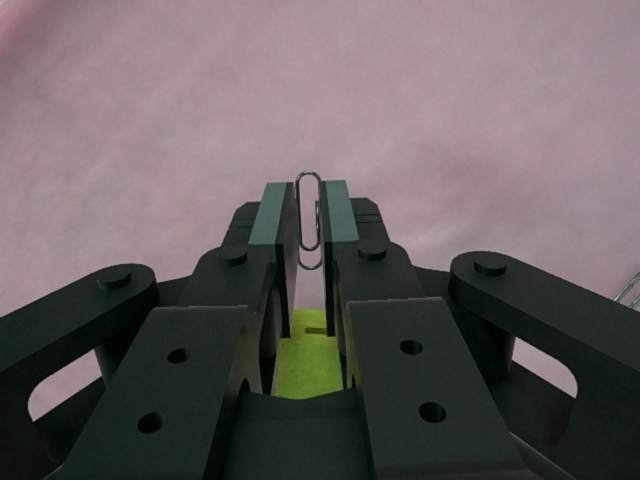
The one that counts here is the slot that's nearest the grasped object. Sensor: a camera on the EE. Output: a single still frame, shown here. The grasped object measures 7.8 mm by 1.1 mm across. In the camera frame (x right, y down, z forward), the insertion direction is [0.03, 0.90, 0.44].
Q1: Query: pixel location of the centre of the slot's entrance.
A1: (321, 331)
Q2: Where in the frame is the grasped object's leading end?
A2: (310, 270)
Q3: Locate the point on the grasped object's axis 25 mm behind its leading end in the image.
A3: (306, 183)
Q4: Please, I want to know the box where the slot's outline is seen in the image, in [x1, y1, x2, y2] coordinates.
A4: [304, 327, 338, 335]
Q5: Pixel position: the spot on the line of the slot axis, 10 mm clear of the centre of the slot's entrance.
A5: (320, 301)
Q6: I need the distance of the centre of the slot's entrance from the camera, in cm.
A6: 13.4 cm
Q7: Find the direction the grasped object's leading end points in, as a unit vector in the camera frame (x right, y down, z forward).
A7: [0.03, 0.92, 0.39]
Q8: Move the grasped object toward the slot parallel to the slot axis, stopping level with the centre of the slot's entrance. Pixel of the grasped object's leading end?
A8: (313, 317)
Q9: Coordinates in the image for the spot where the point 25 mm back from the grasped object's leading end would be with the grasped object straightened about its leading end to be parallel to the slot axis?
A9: (307, 185)
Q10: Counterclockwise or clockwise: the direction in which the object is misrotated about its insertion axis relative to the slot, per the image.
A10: counterclockwise
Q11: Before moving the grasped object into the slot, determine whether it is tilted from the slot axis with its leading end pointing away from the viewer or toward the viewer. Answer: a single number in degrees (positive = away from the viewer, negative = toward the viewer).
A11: -3
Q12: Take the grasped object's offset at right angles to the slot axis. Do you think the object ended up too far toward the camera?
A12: No
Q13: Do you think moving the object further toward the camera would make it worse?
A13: No
